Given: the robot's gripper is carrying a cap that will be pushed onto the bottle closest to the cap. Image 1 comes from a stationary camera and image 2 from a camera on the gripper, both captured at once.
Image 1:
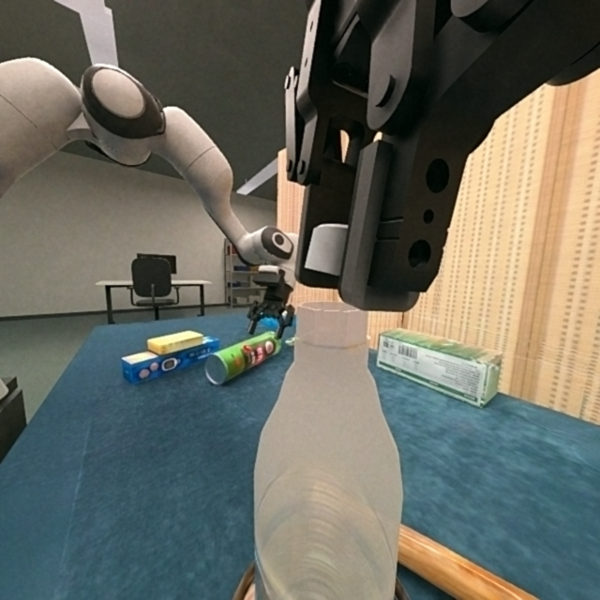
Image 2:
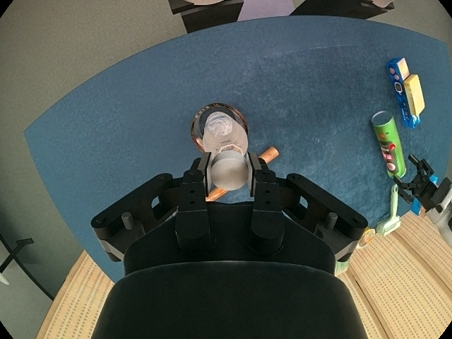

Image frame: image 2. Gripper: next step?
Swing the cap's rear end 8° right and 9° toward the camera, pivoting on its leading end. Shift the cap 3.2 mm right and 3.9 mm toward the camera. Then guide it straight on.
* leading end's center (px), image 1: (347, 277)
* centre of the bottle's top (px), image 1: (331, 305)
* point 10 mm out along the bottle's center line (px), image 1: (333, 276)
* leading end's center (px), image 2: (229, 166)
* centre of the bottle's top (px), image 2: (230, 157)
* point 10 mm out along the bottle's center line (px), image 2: (231, 161)
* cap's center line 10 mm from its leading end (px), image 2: (229, 173)
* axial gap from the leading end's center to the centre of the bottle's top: 9.8 mm
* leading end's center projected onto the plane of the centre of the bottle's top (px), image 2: (228, 162)
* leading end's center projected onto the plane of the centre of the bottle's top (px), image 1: (346, 306)
